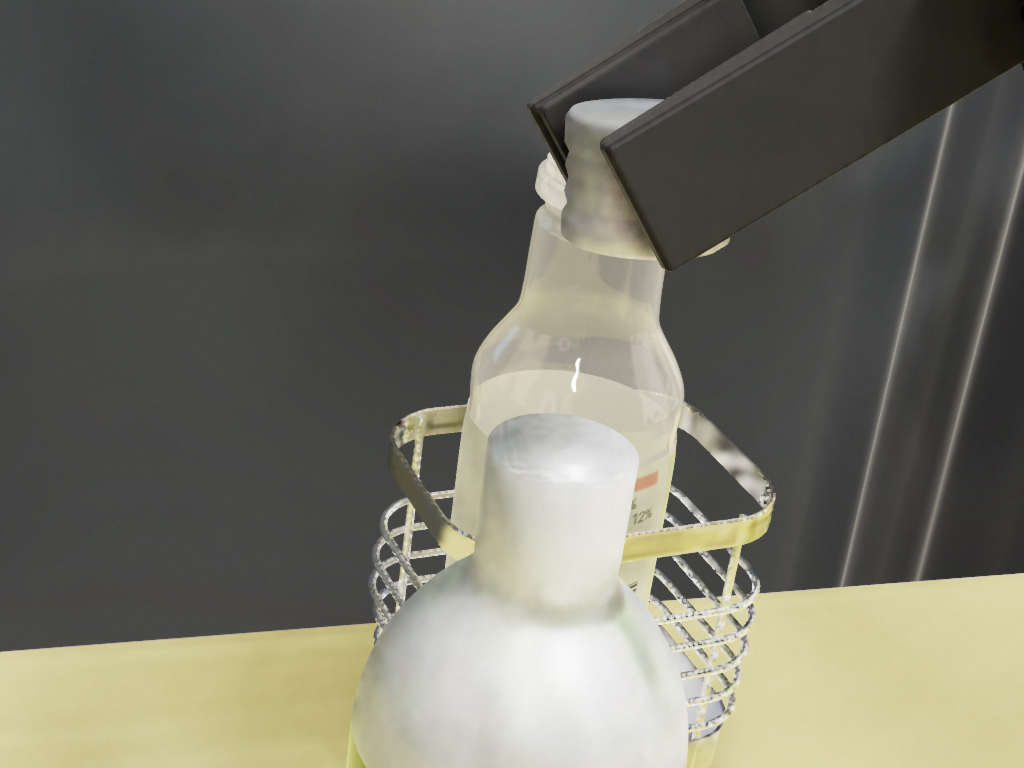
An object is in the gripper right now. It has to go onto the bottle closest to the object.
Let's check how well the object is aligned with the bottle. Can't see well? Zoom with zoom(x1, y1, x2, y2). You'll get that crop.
zoom(370, 140, 780, 550)
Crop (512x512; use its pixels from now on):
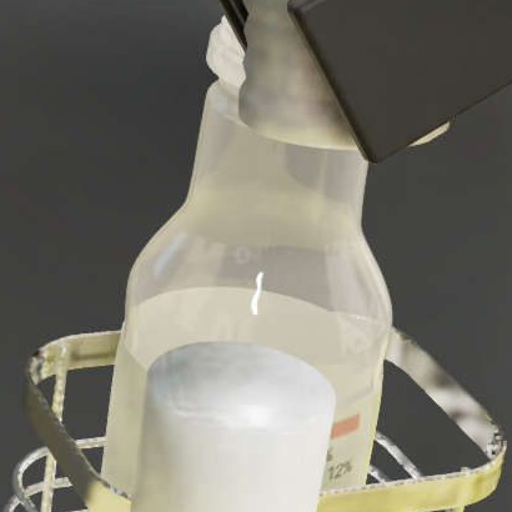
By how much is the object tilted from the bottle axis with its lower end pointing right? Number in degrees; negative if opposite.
6
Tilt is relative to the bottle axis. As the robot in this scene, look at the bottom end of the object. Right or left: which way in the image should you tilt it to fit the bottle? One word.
left
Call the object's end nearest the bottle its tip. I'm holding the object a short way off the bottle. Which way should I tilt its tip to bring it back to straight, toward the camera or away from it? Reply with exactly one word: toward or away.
away
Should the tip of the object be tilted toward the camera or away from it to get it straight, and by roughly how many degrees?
Away from the camera, 8°
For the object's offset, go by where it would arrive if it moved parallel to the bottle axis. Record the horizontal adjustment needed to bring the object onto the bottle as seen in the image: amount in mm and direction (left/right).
8 mm left
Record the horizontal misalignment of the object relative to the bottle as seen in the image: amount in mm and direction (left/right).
8 mm right
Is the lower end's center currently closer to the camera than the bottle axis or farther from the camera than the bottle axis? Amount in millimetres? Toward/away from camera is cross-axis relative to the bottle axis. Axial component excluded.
9 mm farther
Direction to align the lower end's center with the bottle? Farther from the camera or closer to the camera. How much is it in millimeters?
9 mm closer
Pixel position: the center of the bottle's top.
(241,387)
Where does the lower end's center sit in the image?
(342,126)
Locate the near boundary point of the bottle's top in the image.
(232,435)
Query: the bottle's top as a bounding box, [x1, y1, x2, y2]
[147, 341, 336, 437]
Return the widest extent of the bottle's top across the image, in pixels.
192
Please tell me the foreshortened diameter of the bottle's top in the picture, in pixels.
93
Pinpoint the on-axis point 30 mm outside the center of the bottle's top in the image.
(271,196)
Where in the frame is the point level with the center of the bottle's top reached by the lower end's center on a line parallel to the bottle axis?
(302,365)
